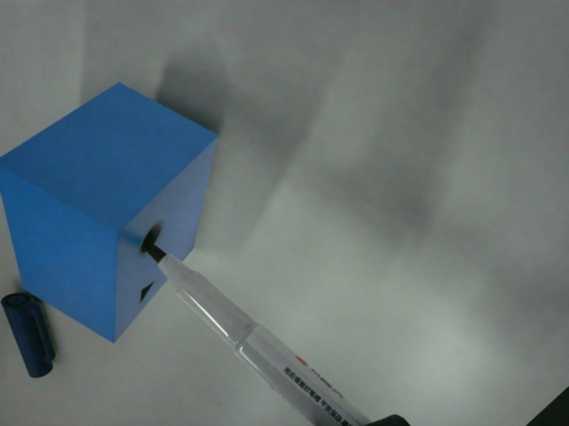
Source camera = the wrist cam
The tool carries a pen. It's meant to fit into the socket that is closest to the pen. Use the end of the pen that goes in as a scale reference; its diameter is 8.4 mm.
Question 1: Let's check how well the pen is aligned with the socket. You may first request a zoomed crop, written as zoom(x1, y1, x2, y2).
zoom(70, 180, 230, 340)
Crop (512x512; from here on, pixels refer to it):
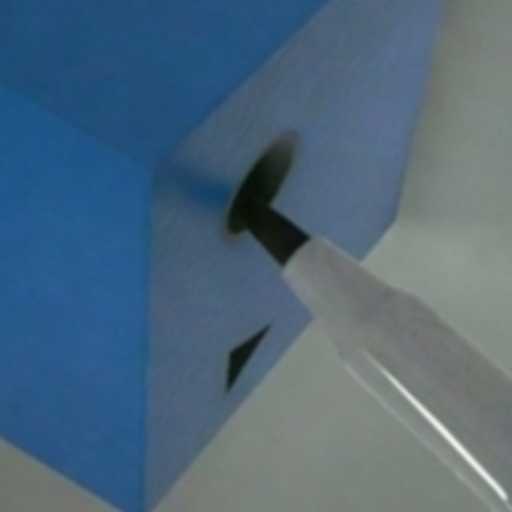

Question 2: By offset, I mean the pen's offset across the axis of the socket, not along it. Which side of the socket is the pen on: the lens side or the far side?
the lens side

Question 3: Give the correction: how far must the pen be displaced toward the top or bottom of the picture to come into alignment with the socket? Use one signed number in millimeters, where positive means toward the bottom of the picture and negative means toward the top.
-2 mm

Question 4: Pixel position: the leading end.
[240, 201]

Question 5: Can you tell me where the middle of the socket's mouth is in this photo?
[261, 187]

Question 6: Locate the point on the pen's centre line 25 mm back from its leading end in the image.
[465, 407]

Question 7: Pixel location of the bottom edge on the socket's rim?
[231, 234]

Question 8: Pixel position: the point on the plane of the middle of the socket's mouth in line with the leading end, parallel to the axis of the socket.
[239, 200]

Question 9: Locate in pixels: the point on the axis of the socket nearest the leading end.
[262, 188]
